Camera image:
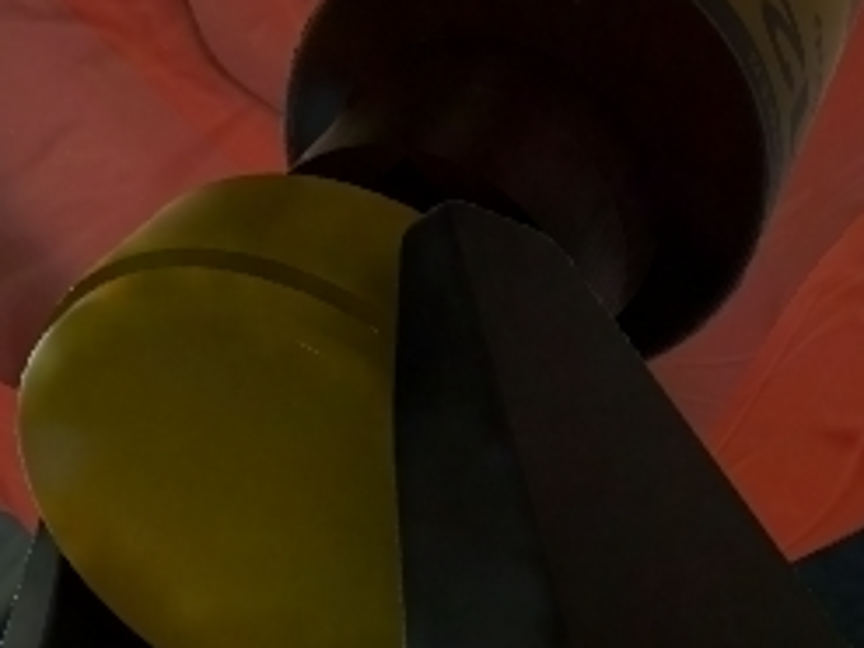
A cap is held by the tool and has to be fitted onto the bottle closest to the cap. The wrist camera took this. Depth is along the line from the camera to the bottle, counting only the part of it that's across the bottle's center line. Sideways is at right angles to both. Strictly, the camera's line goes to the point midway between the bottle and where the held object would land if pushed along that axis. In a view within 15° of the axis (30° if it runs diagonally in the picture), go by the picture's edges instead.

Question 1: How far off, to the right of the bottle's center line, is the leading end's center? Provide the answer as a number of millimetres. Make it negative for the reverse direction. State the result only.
0.2
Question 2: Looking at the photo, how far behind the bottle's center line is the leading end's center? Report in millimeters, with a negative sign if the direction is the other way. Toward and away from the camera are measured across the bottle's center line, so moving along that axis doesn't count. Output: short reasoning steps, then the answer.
Leading end at x=336, y=409, bottle at x=405, y=311
Gap along the axis ≈ 17.7 mm
Pushed straight on, it lands at x=425, y=287
Its miss has a component of 31.2 px toward the viewer
Scale that way ≈ 9.07 px/mm
Offset = 31.2 / 9.07 = 3.4 mm
Answer: -3.4
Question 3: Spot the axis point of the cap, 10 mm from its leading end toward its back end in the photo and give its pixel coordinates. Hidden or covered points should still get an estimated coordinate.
x=277, y=492
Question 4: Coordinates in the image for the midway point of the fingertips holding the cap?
x=272, y=366
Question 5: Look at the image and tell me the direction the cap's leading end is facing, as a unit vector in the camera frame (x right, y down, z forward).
[0.44, -0.60, 0.67]
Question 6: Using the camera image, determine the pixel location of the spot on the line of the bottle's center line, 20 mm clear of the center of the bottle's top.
x=303, y=450
